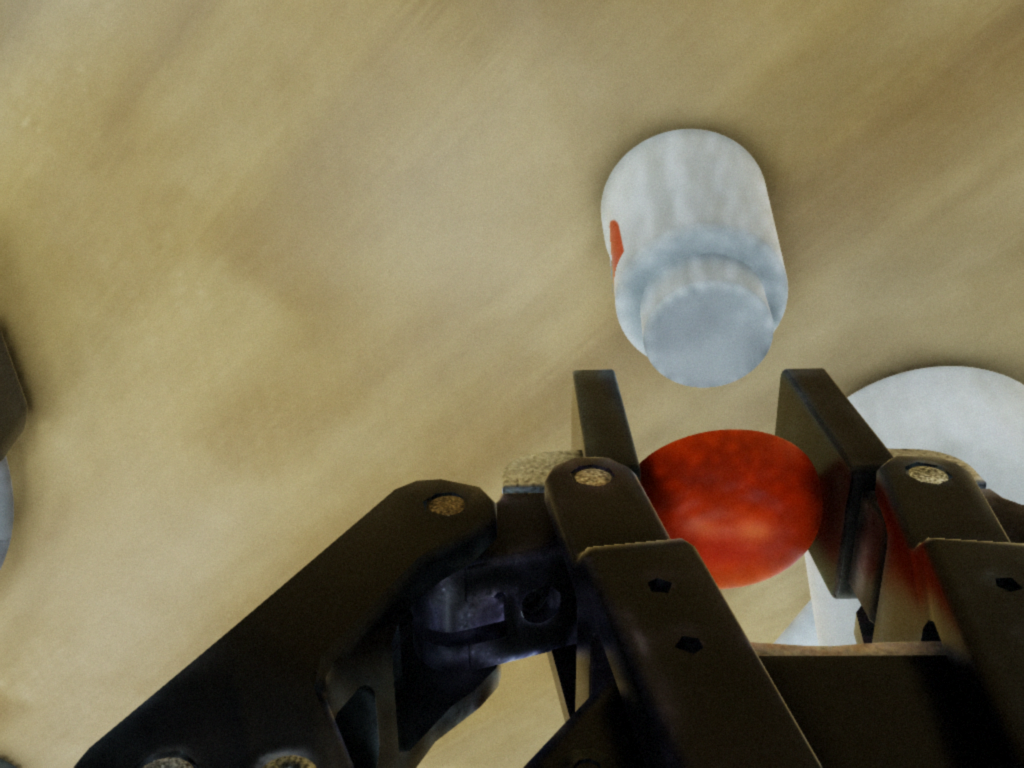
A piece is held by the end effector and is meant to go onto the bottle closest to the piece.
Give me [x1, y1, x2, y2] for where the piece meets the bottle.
[490, 240, 970, 720]
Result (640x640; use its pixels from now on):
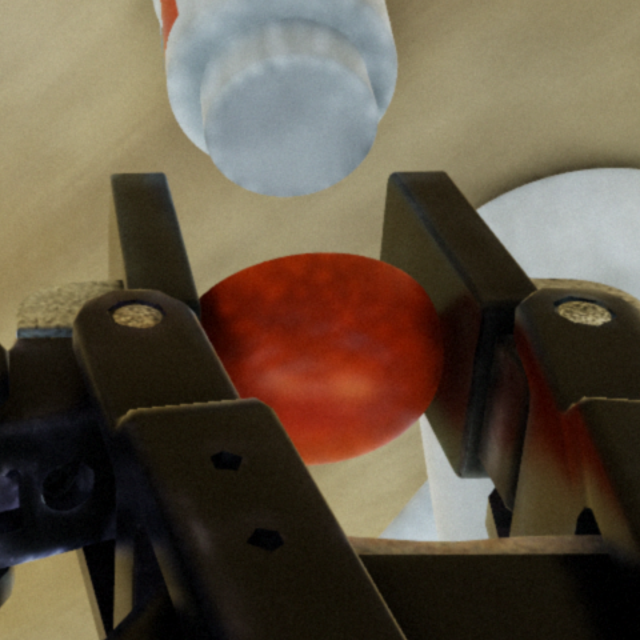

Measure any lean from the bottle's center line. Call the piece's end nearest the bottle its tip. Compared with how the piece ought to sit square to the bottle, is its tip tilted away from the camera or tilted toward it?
Toward it

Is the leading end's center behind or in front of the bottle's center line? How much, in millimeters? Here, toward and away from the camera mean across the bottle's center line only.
Behind, 10 mm
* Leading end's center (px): (303, 336)
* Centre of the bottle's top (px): (291, 131)
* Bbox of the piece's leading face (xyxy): [174, 249, 435, 411]
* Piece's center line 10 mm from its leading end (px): (318, 407)
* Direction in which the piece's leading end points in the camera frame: [-0.01, -0.71, 0.71]
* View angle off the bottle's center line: 35°
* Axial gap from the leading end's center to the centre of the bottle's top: 27 mm
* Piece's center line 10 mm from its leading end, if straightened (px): (314, 399)
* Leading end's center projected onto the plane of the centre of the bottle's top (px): (279, 194)
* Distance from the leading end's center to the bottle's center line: 10 mm
